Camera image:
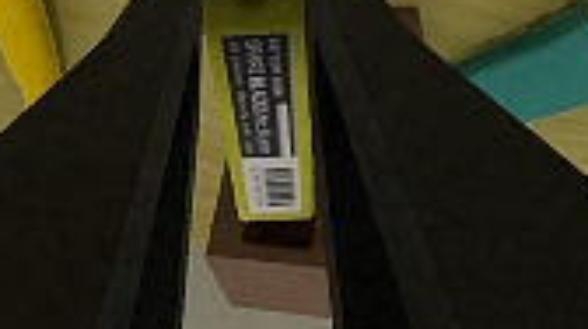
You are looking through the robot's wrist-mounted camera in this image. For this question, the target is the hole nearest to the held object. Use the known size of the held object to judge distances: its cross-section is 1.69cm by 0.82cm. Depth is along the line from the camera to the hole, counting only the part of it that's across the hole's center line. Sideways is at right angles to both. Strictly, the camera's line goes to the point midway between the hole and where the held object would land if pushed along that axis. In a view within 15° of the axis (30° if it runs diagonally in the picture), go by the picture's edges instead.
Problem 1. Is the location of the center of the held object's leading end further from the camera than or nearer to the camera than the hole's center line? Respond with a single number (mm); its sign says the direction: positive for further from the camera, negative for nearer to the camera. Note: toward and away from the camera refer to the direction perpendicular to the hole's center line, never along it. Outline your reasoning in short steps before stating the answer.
Leading end at (275, 201), hole at (278, 226)
Gap along the axis ≈ 18.4 mm
Pushed straight in, it lands at (292, 242)
Its miss has a component of 20.1 px nearer to the camera
Scale that way ≈ 4.23 px/mm
Offset = 20.1 / 4.23 = 4.8 mm
Answer: -4.8

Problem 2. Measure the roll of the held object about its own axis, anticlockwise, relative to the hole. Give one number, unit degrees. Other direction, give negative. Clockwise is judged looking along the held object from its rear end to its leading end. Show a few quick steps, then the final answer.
Across its leading end, its midline runs from (239, 203) to (312, 200)
Matched to the hole, that would run from (239, 195) to (312, 207)
So it's rolled about 11° anticlockwise
Answer: 11

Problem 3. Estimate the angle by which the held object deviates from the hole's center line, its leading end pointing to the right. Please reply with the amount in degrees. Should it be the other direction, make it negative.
-5

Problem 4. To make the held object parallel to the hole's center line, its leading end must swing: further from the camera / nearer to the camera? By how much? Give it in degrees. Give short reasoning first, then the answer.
Leading end at (275, 201)
50 mm back along its center line: (266, 109)
If it were straight, that would be at (221, 65)
The difference has a component of 53.8 px nearer to the camera
At about 4.5 px/mm, that's 53.8 / 4.5 = 12.0 mm
Its rear end leans asin(12.0 / 50) = 14° that way, so its leading end points further from the camera
Answer: 14° nearer

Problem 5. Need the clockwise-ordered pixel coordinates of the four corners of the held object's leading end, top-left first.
(238, 184), (310, 181), (313, 219), (239, 222)

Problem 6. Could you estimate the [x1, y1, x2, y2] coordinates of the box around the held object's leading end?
[238, 181, 313, 222]

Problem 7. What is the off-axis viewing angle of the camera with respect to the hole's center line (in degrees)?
29
